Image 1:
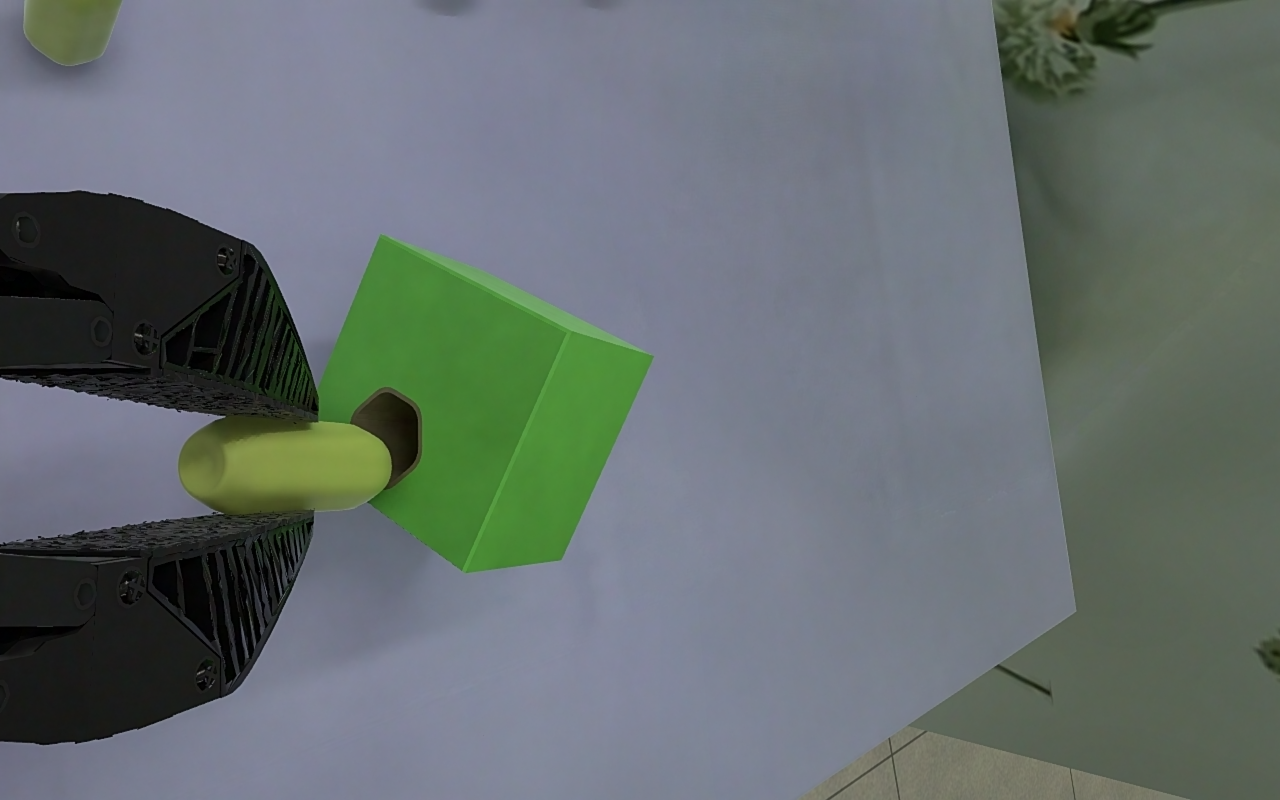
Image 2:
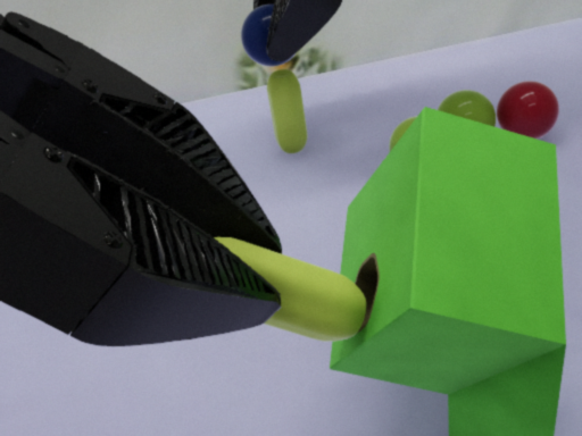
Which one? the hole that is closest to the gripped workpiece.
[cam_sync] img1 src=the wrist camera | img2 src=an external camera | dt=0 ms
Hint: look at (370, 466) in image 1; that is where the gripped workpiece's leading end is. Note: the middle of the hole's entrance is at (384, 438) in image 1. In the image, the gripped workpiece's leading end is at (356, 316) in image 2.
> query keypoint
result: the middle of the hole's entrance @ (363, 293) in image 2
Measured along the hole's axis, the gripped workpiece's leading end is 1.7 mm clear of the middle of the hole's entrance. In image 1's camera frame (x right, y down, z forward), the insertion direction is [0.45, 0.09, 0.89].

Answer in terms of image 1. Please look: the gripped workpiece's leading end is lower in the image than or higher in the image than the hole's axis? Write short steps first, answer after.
Leading end at (370, 466), hole at (384, 438)
Gap along the axis ≈ 1.7 mm
Pushed straight in, it lands at (374, 467)
Its miss has a component of 29.5 px down in the image
Scale that way ≈ 3.96 px/mm
Offset = 29.5 / 3.96 = 7.4 mm
Final answer: Lower
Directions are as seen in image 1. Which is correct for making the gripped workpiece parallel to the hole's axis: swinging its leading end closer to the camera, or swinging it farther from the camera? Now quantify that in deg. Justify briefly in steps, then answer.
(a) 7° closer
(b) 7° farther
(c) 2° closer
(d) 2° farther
If it were straight, the gripped workpiece would be seen about 44° from end-on
It's seen about 37° from end-on
Its back end leans 44 - 37 = 7° closer to the camera, so its leading end points farther from the camera
Final answer: a
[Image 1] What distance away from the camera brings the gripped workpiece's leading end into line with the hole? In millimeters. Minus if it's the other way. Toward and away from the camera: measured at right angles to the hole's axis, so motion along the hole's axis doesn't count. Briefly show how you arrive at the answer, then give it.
Image 1: leading end at (370, 466), hole at (384, 438)
Image 2: leading end at (356, 316), hole at (363, 293)
Let g be the gap along the axis, d the offset away from image 1's camera, and s the offset downward in image 1
s ≈ 7.4 mm
In image 1 it looks 2.9 mm out along the axis: 0.68 g + 0.73 d - 0.02 s = 2.9
In image 2 it looks 0.5 mm out along the axis: 0.96 g + 0.2 d - 0.22 s = 0.5
Solving: g = 1.7 mm, d = 2.6 mm
Final answer: -2.6
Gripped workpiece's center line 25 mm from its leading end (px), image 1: (300, 465)
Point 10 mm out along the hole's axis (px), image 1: (355, 435)
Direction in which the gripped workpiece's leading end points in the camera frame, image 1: [0.34, 0.08, 0.94]
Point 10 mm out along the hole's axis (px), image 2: (332, 286)
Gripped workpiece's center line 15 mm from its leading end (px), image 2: (311, 301)
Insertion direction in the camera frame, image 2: [0.96, 0.24, 0.17]
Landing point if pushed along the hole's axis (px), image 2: (361, 317)
